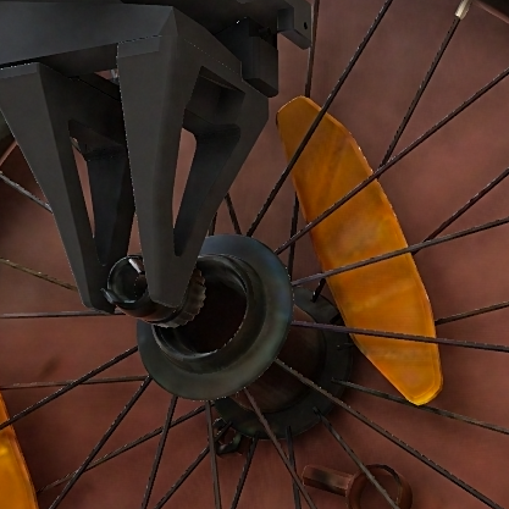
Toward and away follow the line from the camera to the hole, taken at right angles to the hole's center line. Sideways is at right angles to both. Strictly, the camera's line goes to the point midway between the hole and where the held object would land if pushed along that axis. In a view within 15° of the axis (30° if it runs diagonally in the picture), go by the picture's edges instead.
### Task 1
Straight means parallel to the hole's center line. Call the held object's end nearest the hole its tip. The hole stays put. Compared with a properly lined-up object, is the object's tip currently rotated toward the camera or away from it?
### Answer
The tip is rotated 8.7° away from the camera.
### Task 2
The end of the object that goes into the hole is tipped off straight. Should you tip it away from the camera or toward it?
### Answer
toward
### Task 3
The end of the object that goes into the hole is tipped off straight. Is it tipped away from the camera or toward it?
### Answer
away
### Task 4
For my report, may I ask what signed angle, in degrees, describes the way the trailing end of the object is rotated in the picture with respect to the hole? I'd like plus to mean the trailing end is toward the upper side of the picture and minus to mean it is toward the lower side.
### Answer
-11.2°
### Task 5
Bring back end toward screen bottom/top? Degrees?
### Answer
Toward screen top, 11.2°
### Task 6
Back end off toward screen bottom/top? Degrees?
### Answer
Toward screen bottom, 11.2°
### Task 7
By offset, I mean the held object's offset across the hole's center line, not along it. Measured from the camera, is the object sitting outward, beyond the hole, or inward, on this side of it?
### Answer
Outward
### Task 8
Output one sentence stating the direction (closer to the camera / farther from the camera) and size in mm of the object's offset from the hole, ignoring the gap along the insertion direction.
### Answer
The object is 5 mm farther from the camera.
